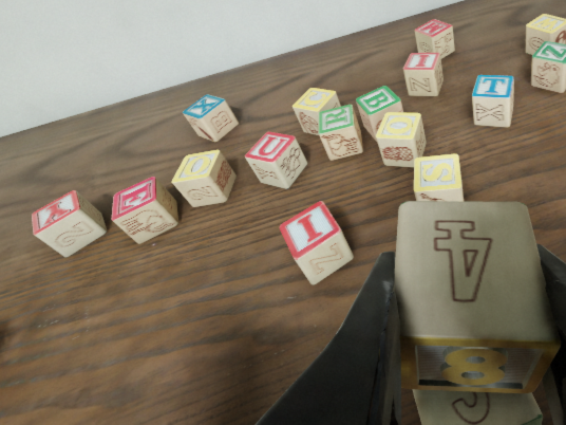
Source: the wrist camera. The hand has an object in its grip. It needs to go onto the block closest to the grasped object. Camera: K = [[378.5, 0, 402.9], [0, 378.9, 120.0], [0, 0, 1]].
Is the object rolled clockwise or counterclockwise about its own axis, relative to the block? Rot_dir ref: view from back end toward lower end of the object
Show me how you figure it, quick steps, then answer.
Across its lower end, its midline runs from x=403, y=320 to x=520, y=323
Matched to the block, that would run from x=405, y=341 to x=513, y=303
So it's rolled about 20° clockwise
Answer: clockwise
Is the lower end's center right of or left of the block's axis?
right
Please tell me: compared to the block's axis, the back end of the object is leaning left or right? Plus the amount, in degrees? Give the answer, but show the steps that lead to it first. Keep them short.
Lower end at x=460, y=322
30 mm back along its center line: x=468, y=259
If it were straight, that would be at x=449, y=260
The difference has a component of 18.3 px right
At about 4.93 px/mm, that's 18.3 / 4.93 = 3.7 mm
Its back end leans asin(3.7 / 30) = 7° that way, so its lower end points left
Answer: 7° right
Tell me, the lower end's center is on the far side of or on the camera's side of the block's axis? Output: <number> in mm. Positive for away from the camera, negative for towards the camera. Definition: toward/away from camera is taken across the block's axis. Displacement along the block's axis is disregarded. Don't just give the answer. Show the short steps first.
Lower end at x=460, y=322, block at x=464, y=373
Gap along the axis ≈ 19.7 mm
Pushed straight on, it lands at x=466, y=351
Its miss has a component of 21.2 px away from the camera
Scale that way ≈ 4.06 px/mm
Offset = 21.2 / 4.06 = 5.2 mm
Answer: 5.2
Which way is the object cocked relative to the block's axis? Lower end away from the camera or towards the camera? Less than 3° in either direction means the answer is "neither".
neither
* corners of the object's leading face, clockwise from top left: x=405, y=265, x=510, y=267, x=532, y=394, x=400, y=389
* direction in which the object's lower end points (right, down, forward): [0.05, 0.76, 0.64]
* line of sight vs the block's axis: 16°
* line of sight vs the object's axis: 22°
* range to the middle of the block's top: 12.7 cm
